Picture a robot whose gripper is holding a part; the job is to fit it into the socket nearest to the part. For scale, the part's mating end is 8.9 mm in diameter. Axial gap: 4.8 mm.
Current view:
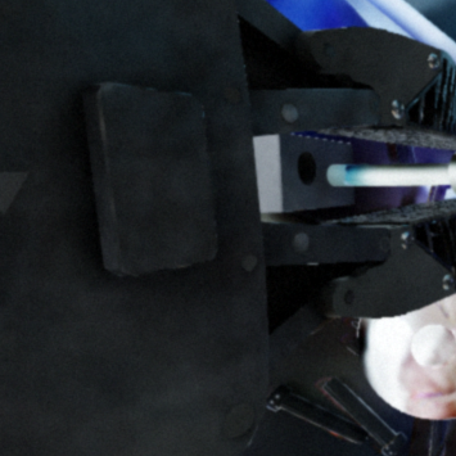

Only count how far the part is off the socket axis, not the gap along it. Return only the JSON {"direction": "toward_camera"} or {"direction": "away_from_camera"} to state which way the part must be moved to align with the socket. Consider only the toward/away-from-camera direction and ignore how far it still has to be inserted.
{"direction": "toward_camera"}
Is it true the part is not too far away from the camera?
No
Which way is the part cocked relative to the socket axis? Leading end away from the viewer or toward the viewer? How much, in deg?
11° away
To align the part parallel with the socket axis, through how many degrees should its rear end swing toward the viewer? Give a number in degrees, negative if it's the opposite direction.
-11
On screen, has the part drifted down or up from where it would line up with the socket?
Down
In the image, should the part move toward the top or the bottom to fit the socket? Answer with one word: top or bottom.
top
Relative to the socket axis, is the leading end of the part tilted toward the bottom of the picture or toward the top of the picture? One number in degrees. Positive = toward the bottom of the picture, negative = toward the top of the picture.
+1
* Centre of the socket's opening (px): (307, 168)
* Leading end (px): (334, 175)
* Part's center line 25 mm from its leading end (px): (393, 174)
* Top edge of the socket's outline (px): (306, 151)
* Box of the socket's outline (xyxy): [297, 151, 316, 185]
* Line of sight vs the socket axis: 63°
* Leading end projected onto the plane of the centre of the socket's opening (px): (321, 175)
